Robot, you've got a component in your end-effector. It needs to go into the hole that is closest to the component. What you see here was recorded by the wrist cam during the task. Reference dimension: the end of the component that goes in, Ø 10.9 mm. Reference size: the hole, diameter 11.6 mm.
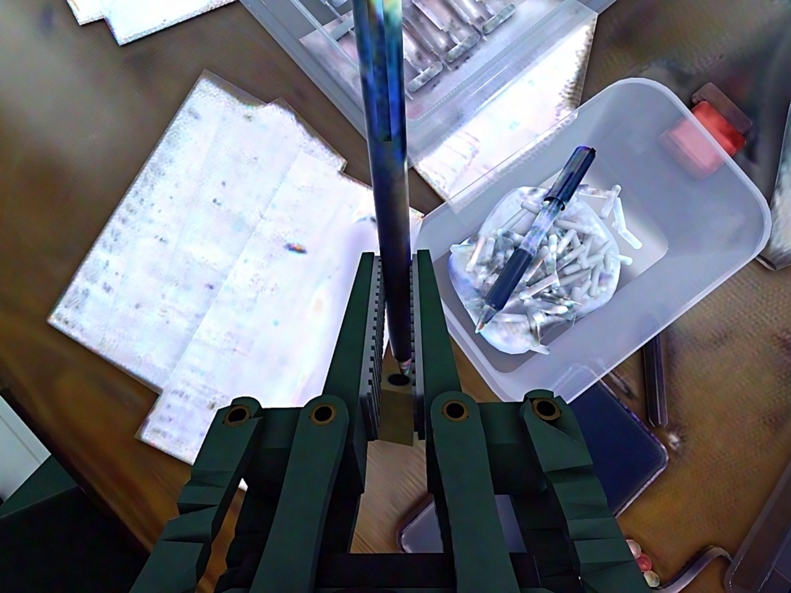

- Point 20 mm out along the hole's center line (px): (400, 344)
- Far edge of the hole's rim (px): (399, 374)
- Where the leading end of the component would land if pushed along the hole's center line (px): (404, 377)
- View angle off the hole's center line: 60 deg
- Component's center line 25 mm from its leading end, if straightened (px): (406, 330)

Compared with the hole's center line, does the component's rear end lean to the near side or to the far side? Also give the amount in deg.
26 deg to the near side

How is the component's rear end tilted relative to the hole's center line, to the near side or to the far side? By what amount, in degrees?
26 deg to the near side
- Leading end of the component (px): (404, 374)

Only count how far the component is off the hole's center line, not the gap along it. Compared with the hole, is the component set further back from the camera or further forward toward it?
Further back

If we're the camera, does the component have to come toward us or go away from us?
toward us
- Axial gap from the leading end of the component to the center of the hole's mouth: 1.4 mm
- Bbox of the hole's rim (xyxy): [387, 374, 409, 385]
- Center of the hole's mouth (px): (398, 379)
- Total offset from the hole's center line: 4.2 mm
